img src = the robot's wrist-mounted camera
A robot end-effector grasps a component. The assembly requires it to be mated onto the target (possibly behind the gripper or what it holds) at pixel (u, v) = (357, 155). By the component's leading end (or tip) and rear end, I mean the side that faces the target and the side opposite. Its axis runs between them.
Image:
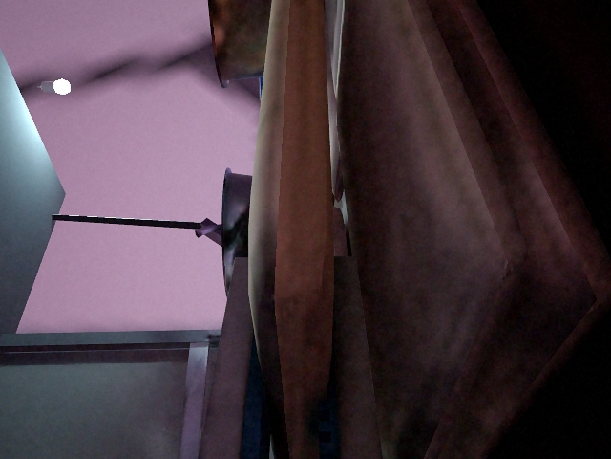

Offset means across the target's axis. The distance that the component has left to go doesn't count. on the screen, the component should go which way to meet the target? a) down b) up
b
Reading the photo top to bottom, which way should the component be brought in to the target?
Toward the top
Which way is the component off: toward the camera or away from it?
Away from the camera, 3.6 mm.
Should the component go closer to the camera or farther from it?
Closer
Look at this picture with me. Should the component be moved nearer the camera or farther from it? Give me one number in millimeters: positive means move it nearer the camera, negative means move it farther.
+3.6 mm
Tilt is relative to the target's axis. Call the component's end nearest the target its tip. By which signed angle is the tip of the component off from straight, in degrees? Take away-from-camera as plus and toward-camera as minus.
-3°
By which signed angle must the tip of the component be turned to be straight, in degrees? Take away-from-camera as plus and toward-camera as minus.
+3°
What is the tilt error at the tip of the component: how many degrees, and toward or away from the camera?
3° toward the camera
